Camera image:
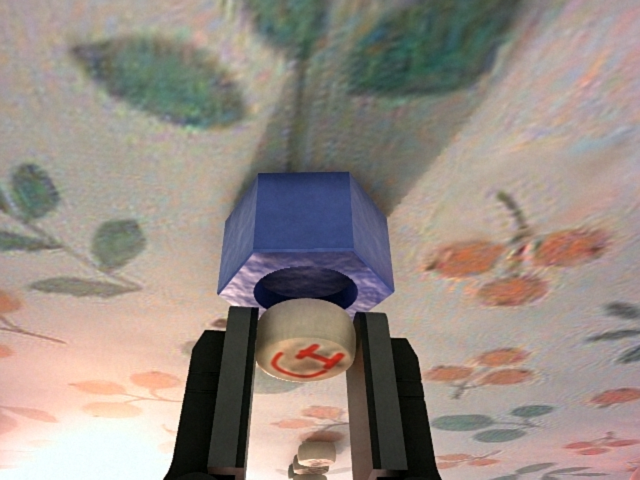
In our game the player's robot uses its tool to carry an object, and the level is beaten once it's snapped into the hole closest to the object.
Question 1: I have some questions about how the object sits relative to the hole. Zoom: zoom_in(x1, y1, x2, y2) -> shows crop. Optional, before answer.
zoom_in(200, 220, 380, 400)
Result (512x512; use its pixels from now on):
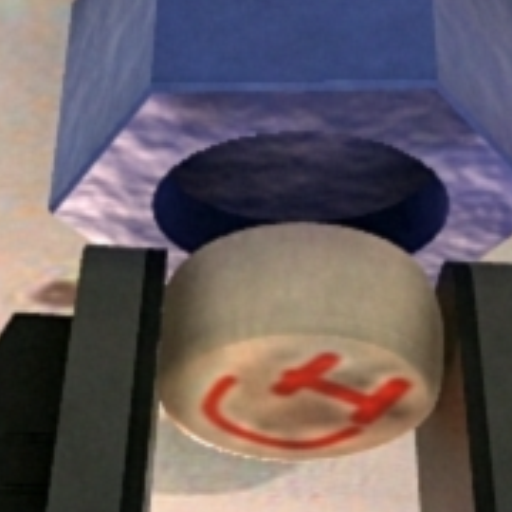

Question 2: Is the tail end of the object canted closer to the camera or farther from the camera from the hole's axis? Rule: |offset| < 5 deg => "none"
Closer

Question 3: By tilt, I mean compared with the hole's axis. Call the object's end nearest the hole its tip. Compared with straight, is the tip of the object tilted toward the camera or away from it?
The tip is tilted 6° away from the camera.

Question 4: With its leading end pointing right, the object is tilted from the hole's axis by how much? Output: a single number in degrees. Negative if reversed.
-1

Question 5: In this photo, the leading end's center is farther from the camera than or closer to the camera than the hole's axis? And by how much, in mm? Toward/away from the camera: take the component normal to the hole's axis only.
Farther, 4.5 mm

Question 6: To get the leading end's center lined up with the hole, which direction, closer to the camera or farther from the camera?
Closer

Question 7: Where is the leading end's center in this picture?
(299, 295)

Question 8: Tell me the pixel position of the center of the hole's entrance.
(301, 211)

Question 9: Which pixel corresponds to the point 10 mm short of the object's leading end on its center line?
(299, 400)

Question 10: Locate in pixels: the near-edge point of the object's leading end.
(299, 215)

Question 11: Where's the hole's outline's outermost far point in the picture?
(300, 279)

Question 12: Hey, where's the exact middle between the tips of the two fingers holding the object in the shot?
(298, 380)

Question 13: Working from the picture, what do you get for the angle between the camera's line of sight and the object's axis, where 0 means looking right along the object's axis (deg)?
57 deg

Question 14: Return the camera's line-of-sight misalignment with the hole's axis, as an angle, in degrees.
60 deg

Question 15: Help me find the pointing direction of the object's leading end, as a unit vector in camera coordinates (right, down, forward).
[-0.03, -0.75, 0.67]

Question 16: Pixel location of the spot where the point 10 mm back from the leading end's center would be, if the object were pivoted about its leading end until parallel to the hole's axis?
(298, 405)

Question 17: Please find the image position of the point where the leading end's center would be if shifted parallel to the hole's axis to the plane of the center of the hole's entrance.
(299, 236)
